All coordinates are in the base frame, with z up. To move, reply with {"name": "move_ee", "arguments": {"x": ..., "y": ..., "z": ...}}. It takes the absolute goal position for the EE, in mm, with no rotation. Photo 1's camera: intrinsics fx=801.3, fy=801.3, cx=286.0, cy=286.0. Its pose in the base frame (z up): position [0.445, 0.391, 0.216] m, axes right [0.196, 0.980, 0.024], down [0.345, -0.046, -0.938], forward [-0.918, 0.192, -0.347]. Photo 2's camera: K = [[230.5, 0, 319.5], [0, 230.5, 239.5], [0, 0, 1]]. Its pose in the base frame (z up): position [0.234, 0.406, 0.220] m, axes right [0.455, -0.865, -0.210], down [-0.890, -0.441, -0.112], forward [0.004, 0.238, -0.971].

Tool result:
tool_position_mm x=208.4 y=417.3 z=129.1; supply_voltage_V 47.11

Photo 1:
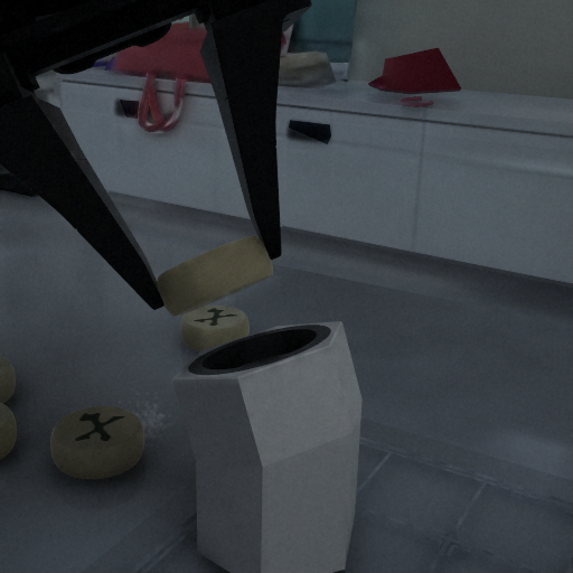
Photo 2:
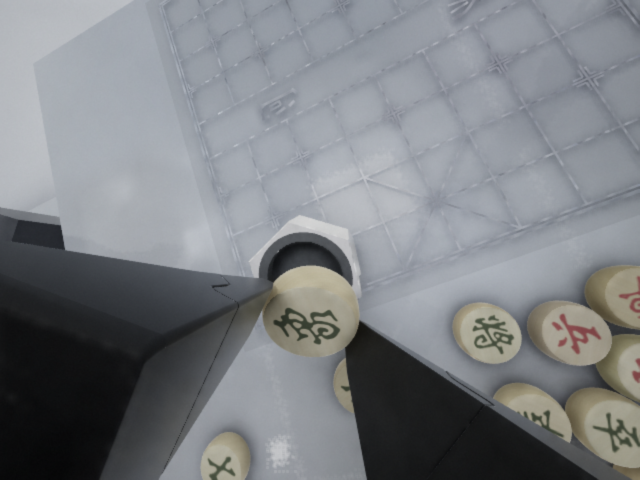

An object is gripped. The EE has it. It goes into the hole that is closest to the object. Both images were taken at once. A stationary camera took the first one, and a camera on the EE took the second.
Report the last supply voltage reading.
47.11 V
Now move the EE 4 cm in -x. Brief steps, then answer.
Now at x=208.4 y=417.3 z=129.1
Move by x=-40.0 y=0.0 z=0.0
x: 208.4 - 40.0 = 168.4
y: 417.3 + 0.0 = 417.3
z: 129.1 + 0.0 = 129.1
=> {"name": "move_ee", "arguments": {"x": 168.4, "y": 417.3, "z": 129.1}}
